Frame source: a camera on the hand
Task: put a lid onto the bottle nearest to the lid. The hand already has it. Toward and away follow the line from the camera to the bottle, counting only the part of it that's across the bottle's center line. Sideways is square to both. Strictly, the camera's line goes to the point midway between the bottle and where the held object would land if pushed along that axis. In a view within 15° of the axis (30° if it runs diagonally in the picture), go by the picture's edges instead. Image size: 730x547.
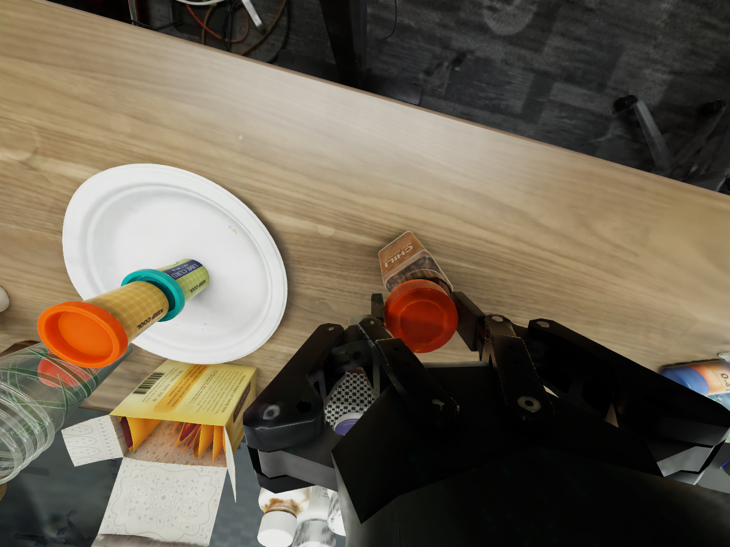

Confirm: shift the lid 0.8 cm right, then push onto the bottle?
Not yet. Tilt the lid's tail end 6 deg farther from the camera, pivoting on its leading end. Then make that move, and slide it straight on.
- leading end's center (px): (416, 311)
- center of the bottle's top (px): (425, 300)
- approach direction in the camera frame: [0.00, -0.36, 0.93]
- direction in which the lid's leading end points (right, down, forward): [0.02, -0.27, 0.96]
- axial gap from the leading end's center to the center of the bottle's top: 0.8 cm
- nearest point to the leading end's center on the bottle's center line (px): (428, 306)
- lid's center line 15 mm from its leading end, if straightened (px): (421, 323)
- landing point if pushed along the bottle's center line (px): (414, 305)
